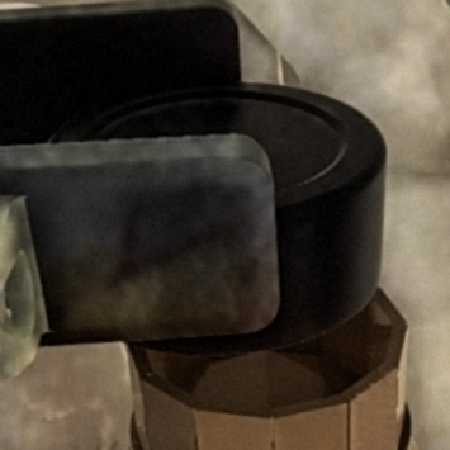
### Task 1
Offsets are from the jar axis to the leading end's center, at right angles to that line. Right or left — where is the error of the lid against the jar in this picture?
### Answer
Left

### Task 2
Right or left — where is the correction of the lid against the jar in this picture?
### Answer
Right

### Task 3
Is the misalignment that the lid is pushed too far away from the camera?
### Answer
Yes

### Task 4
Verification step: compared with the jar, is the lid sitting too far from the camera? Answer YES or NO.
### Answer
YES

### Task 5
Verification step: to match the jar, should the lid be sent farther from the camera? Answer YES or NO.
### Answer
NO
